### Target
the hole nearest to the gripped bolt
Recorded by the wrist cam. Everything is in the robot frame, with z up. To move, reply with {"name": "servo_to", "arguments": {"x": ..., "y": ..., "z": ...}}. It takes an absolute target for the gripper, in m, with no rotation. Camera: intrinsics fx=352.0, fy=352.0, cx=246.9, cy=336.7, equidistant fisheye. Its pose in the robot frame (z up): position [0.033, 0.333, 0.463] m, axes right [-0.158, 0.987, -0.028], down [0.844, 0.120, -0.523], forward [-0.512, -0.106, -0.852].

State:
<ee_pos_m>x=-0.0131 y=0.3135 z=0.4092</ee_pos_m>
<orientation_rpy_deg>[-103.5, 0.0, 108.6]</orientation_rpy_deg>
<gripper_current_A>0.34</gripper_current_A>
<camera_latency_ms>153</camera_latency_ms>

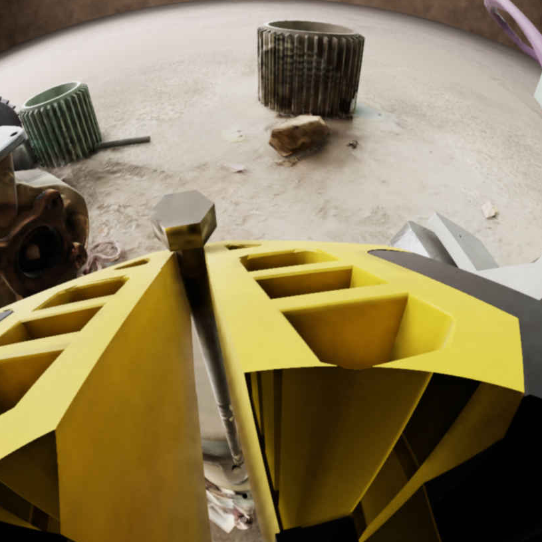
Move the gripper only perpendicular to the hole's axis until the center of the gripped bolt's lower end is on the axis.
{"name": "servo_to", "arguments": {"x": -0.0104, "y": 0.3117, "z": 0.4092}}
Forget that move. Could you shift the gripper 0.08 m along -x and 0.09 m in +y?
{"name": "servo_to", "arguments": {"x": -0.0931, "y": 0.4035, "z": 0.4092}}
